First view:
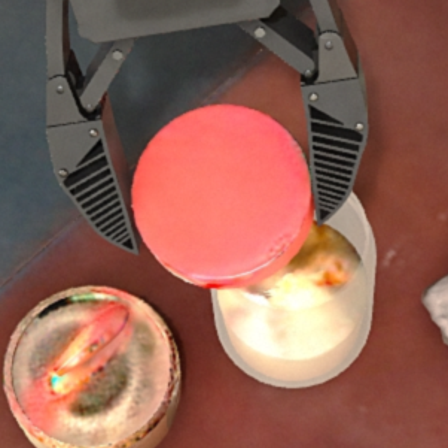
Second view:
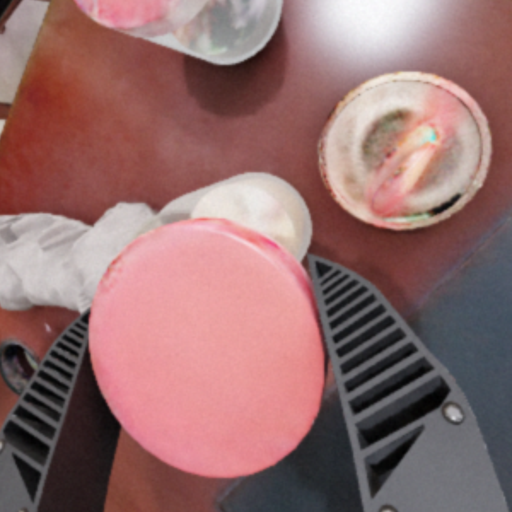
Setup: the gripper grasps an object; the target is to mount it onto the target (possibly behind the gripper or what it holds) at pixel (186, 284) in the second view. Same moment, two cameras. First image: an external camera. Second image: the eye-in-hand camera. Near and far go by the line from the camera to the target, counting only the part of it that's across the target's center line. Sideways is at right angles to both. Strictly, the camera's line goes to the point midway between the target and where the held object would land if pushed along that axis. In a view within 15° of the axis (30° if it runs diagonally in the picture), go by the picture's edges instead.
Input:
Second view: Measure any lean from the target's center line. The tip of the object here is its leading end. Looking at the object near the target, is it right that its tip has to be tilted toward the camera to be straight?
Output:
Yes
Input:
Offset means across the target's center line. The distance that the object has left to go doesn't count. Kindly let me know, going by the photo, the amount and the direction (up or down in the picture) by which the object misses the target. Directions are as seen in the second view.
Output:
Down, 18.1 mm
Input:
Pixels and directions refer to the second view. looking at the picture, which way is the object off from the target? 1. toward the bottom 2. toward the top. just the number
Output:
1
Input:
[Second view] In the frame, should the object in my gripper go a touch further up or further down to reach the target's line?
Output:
up
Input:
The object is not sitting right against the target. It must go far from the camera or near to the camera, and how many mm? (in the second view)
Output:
Far from the camera, by 18.4 mm.
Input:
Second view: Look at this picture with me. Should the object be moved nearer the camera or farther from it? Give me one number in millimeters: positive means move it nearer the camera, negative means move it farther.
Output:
-18.4 mm
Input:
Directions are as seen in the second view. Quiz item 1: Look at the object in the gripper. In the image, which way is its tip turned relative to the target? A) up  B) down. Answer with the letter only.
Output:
B
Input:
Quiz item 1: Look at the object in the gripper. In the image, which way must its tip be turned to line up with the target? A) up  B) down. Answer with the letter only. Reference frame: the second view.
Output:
A
